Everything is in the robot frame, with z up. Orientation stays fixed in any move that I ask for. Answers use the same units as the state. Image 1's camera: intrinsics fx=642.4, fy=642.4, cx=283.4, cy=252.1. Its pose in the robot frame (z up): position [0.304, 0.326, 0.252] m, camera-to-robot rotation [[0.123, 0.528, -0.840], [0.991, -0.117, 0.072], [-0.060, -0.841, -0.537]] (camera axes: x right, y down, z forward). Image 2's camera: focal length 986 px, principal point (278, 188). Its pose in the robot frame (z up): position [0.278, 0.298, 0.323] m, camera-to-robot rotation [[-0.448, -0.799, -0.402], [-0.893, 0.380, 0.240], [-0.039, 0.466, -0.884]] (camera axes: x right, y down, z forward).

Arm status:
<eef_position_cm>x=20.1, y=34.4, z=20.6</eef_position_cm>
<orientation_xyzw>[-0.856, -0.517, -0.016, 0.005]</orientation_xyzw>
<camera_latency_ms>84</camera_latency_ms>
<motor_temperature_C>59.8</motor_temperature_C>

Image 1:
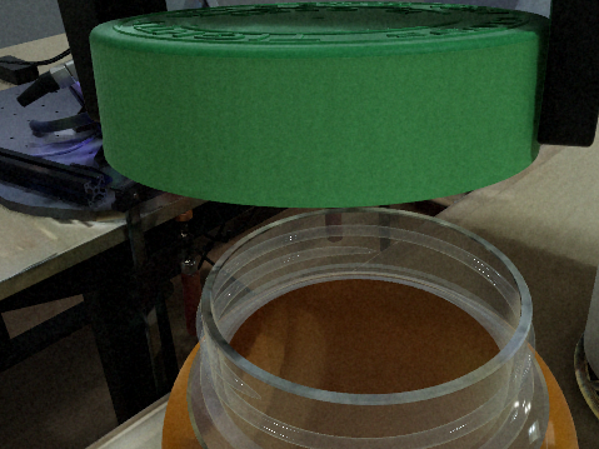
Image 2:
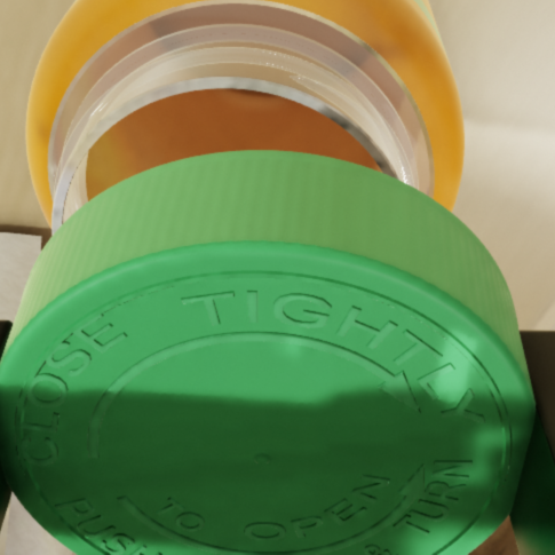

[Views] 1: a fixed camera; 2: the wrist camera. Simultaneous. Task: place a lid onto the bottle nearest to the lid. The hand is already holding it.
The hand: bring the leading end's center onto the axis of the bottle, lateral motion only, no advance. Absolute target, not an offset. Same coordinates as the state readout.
x=20.4, y=35.1, z=20.6

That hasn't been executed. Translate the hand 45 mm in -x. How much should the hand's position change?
x=-4.5, y=0.0, z=0.0

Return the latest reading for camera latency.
84 ms
